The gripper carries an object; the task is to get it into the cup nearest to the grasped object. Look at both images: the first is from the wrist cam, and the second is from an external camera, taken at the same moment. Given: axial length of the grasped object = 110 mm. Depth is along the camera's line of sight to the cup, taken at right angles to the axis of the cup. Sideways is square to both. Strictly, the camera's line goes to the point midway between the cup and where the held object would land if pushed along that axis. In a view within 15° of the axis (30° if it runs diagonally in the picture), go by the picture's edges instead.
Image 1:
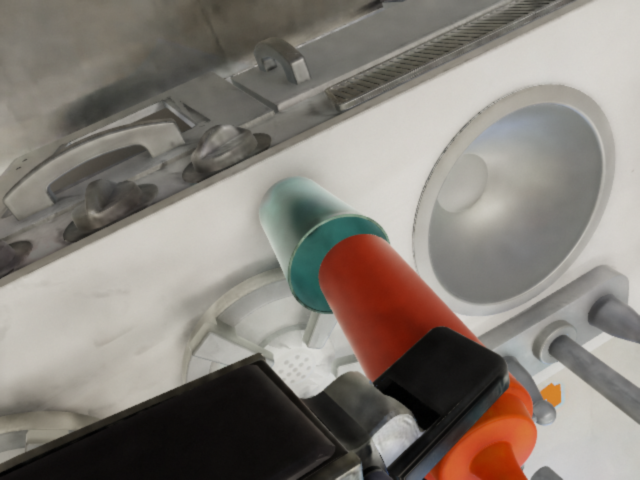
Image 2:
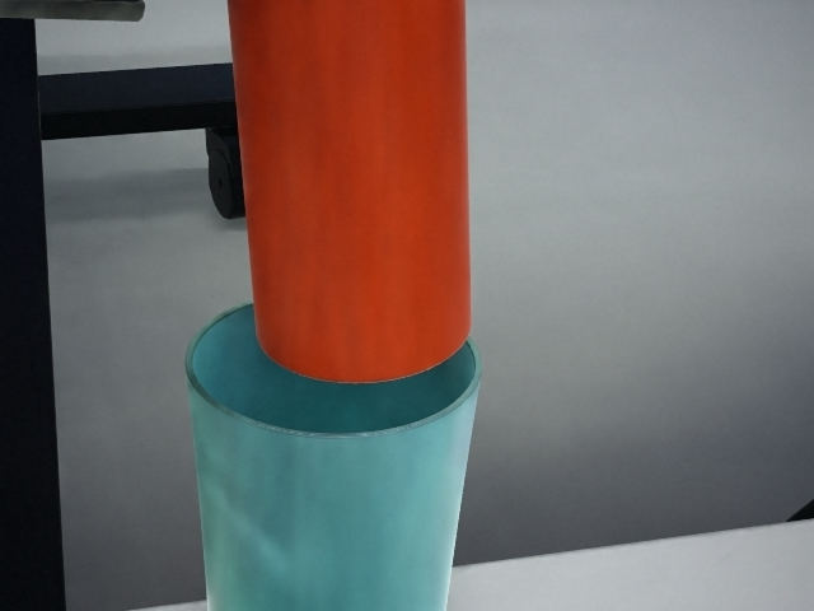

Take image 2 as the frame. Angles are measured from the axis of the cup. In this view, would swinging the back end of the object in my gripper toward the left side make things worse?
Yes
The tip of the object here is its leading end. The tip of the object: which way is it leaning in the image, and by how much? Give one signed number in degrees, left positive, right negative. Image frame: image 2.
-4°
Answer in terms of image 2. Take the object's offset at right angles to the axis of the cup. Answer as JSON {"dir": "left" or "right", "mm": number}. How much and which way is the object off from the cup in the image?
{"dir": "right", "mm": 4.6}
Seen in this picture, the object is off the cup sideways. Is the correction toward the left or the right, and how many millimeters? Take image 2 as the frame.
Toward the left, 4.6 mm
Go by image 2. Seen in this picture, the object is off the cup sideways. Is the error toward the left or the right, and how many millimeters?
Toward the right, 4.6 mm
